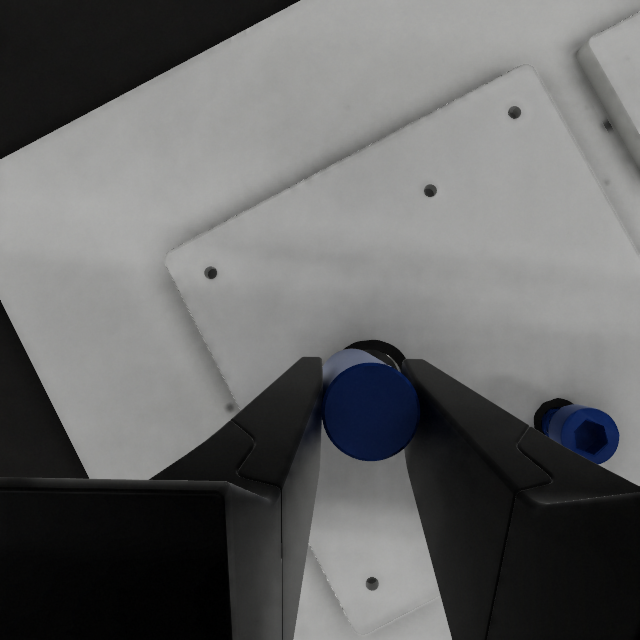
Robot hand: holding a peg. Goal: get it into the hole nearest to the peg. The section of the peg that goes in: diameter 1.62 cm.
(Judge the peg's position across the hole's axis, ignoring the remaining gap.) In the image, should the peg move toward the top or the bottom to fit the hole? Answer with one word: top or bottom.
bottom
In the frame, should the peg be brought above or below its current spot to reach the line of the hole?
Below
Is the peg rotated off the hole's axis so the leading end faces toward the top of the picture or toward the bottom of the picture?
up
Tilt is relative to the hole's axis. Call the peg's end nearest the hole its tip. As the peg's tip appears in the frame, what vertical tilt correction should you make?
Tip tilted down
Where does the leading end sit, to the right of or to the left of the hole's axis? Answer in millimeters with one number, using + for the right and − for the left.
-5
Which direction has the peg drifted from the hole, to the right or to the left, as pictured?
It has drifted to the left.
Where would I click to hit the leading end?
(351, 380)
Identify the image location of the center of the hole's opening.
(369, 382)
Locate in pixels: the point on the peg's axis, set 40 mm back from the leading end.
(365, 402)
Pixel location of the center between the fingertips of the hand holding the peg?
(353, 382)
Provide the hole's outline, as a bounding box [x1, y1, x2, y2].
[336, 349, 403, 415]
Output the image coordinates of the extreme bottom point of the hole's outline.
(370, 416)
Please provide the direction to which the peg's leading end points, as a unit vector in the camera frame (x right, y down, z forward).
[-0.01, 0.01, 1.00]
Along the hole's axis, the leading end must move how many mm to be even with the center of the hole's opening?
Unclear when looking along the axis: about 0 to 14 mm. A look from the side would help.
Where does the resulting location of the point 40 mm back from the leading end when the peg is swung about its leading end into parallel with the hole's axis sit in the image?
(358, 395)
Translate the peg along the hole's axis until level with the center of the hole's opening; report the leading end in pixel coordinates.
(351, 379)
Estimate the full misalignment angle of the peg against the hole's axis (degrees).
3°
